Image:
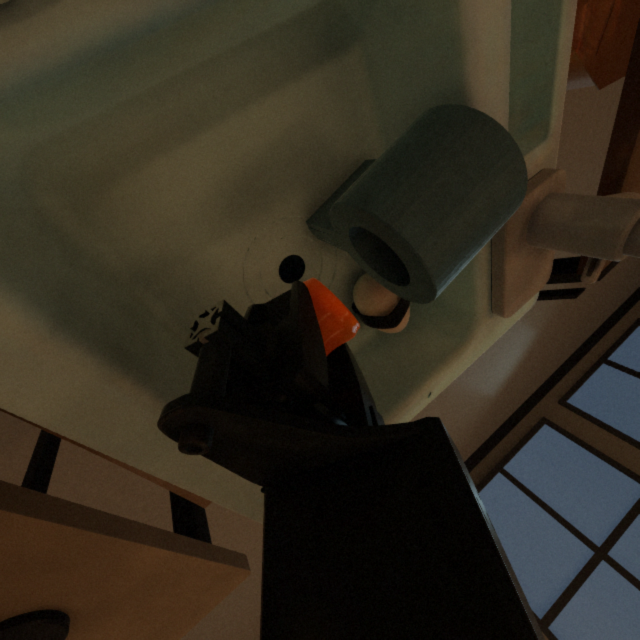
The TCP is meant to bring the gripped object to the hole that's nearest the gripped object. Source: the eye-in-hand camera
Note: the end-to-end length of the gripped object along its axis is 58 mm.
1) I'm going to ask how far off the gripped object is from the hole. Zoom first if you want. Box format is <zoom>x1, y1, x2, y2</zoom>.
<zoom>270, 190, 440, 360</zoom>
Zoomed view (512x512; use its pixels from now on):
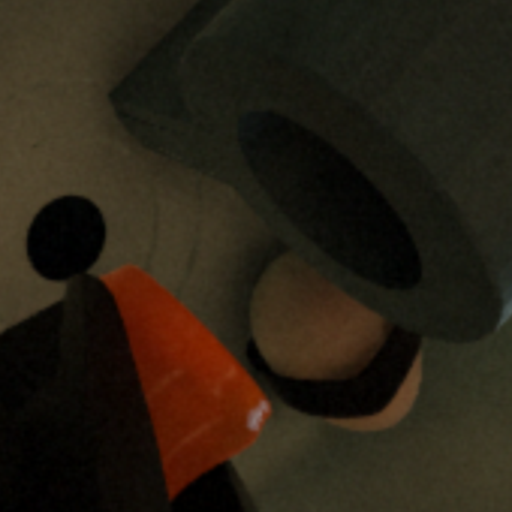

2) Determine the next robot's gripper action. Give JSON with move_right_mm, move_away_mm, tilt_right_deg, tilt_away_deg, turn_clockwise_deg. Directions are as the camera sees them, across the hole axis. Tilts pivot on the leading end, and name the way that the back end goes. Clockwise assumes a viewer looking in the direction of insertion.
{"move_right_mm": 0.1, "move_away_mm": -1.5, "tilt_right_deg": 2, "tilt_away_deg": -3, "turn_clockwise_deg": 0}

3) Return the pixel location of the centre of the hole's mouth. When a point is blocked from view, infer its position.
(326, 205)

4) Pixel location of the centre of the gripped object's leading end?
(204, 333)

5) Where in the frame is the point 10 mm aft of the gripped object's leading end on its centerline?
(154, 382)

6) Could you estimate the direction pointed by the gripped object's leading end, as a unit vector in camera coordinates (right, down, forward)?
[0.71, -0.70, 0.00]

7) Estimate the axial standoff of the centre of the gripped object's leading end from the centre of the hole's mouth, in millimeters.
25.2 mm

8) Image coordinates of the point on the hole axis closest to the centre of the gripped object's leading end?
(205, 332)

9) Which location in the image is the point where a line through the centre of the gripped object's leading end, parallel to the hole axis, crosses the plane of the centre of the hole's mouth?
(323, 207)

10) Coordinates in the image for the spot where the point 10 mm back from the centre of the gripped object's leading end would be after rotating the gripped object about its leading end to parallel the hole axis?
(156, 384)
